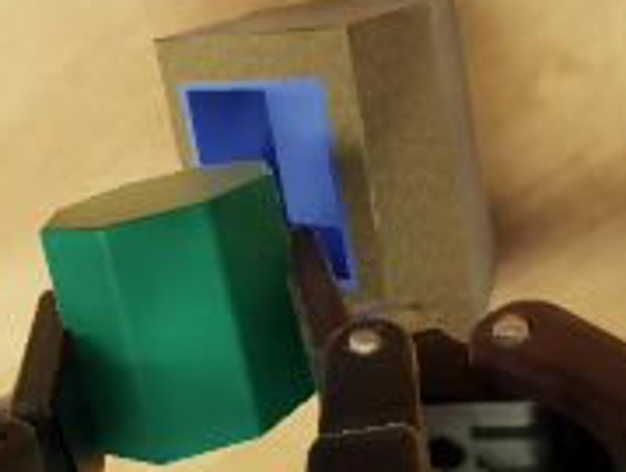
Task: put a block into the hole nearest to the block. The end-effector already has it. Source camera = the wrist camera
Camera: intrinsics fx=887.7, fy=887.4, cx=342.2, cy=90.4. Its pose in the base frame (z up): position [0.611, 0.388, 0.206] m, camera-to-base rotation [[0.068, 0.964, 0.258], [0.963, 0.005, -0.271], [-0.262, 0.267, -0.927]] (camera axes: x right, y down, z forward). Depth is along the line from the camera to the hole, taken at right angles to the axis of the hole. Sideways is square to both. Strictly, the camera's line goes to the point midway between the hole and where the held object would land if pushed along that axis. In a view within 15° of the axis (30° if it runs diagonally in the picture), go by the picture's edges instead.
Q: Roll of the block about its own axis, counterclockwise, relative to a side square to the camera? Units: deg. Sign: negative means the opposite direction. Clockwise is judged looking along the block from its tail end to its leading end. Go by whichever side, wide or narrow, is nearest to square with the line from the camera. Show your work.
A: Across its leading end, its midline runs from (234, 161) to (280, 353)
Square to the camera, that would run from (211, 169) to (305, 349)
So it's rolled about 20° clockwise
Answer: -20

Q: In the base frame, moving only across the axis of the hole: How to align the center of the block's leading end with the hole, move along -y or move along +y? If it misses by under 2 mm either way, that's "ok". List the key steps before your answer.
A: Move toward the bottom of the picture ≈ -13.2 mm, along [0.87, 0.45, 0.21]
Move to the far side ≈ 8.2 mm, along [0.49, -0.79, -0.37]
y: -13.2 × 0.45 + 8.2 × -0.79 = -12.4 mm
Answer: -y

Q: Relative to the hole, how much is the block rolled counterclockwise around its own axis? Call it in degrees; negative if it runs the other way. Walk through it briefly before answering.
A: Across its leading end, its midline runs from (234, 161) to (280, 353)
Matched to the hole, that would run from (241, 161) to (273, 352)
So it's rolled about 5° counterclockwise
Answer: +5

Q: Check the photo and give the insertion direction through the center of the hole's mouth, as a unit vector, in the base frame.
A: [0.00, 0.42, -0.91]

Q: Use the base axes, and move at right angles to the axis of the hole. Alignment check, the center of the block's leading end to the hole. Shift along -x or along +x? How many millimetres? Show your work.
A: Move toward the bottom of the picture ≈ -13.2 mm, along [0.87, 0.45, 0.21]
Move to the far side ≈ 8.2 mm, along [0.49, -0.79, -0.37]
x: -13.2 × 0.87 + 8.2 × 0.49 = -7.5 mm
Answer: -x, 7.5 mm

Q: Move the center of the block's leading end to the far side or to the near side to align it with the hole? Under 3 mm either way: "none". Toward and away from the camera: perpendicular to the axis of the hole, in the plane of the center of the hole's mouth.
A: Far side

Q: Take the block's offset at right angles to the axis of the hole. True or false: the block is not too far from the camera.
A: True

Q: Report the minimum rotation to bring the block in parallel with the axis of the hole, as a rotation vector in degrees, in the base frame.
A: [5, 2, 1]

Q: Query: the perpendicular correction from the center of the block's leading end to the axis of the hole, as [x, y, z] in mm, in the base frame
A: [-7.5, -12.4, -5.8]

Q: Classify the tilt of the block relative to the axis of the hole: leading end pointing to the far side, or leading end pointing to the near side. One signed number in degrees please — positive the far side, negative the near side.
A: +6

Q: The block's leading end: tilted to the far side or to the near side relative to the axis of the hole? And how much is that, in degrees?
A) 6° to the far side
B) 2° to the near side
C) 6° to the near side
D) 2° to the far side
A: A
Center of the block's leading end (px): (257, 258)
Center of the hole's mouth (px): (263, 180)
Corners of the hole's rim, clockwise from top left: (185, 89), (315, 88), (350, 280), (219, 256)
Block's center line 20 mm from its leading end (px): (179, 301)
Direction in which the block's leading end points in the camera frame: [0.58, -0.21, 0.79]
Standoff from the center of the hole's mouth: 15.9 mm
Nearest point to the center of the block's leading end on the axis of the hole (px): (204, 206)
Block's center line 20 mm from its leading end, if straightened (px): (173, 303)
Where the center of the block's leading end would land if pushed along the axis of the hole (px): (315, 227)
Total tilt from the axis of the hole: 6°
